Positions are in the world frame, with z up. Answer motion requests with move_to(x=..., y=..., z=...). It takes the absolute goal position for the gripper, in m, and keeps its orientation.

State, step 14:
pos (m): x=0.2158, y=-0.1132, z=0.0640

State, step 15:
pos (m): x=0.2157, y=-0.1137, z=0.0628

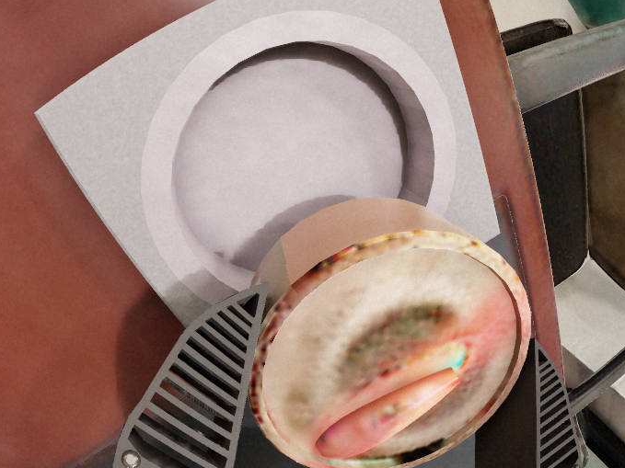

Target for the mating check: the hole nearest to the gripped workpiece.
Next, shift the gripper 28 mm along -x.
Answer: move_to(x=0.1877, y=-0.1137, z=0.0628)

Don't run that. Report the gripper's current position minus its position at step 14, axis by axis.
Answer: x=-0.0001, y=-0.0005, z=-0.0012
